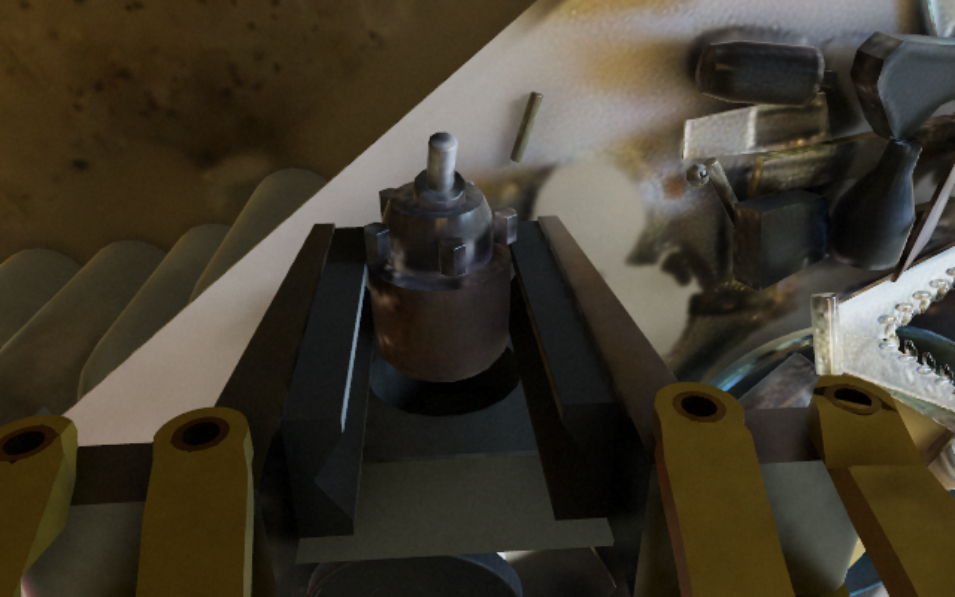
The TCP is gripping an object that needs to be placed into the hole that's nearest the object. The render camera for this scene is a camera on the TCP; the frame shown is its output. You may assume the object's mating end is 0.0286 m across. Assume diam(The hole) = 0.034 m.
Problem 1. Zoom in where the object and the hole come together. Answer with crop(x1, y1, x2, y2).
crop(90, 30, 570, 510)
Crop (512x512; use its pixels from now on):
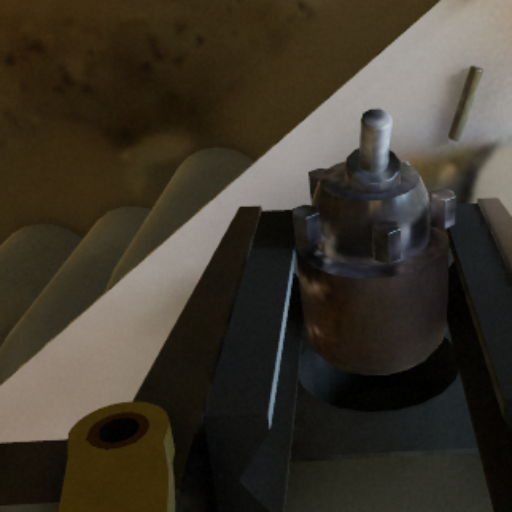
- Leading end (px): [376, 334]
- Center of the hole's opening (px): [379, 362]
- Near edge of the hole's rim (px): [381, 411]
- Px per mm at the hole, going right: 4.8
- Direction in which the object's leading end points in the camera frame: [0.01, 0.83, 0.55]
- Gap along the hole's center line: 6.8 mm
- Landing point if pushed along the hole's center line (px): [377, 362]
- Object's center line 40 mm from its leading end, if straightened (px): [367, 144]
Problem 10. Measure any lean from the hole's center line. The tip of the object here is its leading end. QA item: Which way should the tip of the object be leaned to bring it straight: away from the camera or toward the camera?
The tip should be leaned 6.3° toward the camera.
